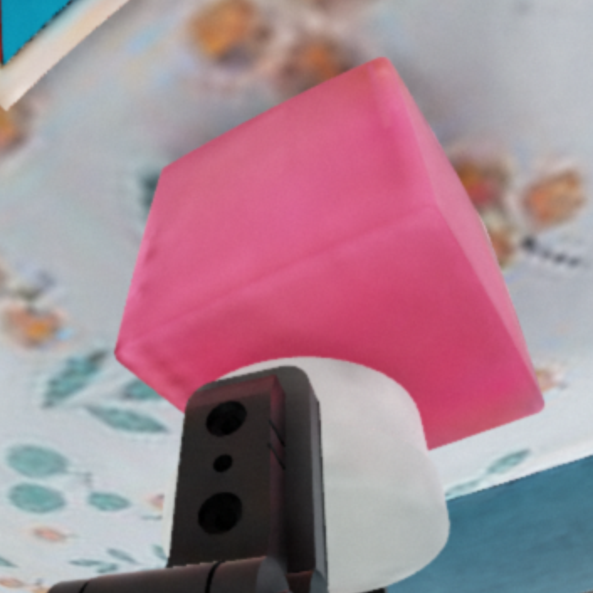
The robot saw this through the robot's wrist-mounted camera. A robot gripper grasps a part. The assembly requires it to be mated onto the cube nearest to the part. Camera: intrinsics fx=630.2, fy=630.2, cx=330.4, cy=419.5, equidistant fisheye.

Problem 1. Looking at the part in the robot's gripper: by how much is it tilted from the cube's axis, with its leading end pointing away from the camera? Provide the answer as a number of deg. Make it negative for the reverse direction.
2
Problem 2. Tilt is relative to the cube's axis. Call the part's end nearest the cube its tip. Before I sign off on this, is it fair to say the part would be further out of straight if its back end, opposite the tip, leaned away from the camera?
No
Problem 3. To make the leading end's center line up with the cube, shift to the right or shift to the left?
Right
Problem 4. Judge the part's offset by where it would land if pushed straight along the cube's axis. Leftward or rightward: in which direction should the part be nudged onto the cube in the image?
Rightward
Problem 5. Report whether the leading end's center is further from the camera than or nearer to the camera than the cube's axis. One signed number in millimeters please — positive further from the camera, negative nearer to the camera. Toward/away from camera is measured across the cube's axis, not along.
10
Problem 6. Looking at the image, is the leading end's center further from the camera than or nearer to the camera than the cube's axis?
Further
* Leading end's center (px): [301, 431]
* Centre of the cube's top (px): [348, 386]
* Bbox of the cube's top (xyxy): [109, 195, 547, 499]
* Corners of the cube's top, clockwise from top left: [109, 357], [451, 195], [547, 412], [287, 499]
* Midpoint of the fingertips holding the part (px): [302, 490]
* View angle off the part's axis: 53°
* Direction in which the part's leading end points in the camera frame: [-0.07, -0.79, 0.61]
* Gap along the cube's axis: 3 mm
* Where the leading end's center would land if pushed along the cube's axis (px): [300, 418]
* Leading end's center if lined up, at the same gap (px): [350, 399]
